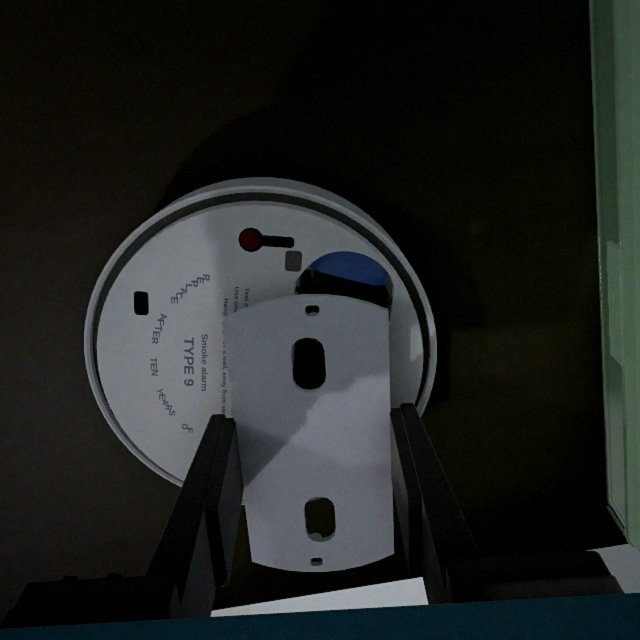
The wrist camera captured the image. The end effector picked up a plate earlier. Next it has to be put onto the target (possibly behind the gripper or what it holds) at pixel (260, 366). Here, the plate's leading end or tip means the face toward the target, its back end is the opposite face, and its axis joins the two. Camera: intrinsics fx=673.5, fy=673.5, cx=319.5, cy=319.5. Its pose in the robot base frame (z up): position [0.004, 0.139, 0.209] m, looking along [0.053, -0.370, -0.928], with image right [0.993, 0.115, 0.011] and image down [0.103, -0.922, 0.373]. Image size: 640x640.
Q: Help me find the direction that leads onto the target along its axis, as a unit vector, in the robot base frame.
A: [0.00, 0.00, -1.00]
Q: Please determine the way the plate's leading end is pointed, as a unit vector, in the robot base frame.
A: [0.00, 0.01, -1.00]
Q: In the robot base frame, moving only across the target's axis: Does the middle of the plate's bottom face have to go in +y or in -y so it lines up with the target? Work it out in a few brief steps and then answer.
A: Move right ≈ -16.7 mm, along [1.00, 0.04, 0.00]
Move away from the camera ≈ -16.8 mm, along [0.04, -1.00, 0.00]
y: -16.7 × 0.04 + -16.8 × -1.0 = 16.1 mm
Answer: +y
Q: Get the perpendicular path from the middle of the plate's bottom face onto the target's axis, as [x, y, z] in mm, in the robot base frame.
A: [-17.3, 16.2, 0.0]
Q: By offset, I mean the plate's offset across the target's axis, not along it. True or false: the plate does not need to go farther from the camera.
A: True
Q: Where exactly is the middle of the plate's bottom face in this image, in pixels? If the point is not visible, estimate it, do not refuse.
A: x=314, y=436
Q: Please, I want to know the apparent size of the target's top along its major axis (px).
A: 329 px
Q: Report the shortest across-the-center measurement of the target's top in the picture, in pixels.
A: 292 px
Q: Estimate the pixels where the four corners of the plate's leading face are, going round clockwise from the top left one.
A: x=305, y=318, x=321, y=318, x=322, y=537, x=309, y=538
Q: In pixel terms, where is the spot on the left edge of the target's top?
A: x=95, y=355
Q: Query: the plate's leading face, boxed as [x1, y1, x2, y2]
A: [305, 318, 322, 538]
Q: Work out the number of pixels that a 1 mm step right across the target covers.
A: 3.5
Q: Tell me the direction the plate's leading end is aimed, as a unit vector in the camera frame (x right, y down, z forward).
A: [-0.01, -0.38, 0.93]
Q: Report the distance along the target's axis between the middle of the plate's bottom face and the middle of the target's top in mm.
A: 8.4 mm
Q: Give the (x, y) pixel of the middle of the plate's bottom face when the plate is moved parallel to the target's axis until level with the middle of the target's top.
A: x=314, y=420
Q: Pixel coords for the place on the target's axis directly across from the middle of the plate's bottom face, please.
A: x=258, y=379
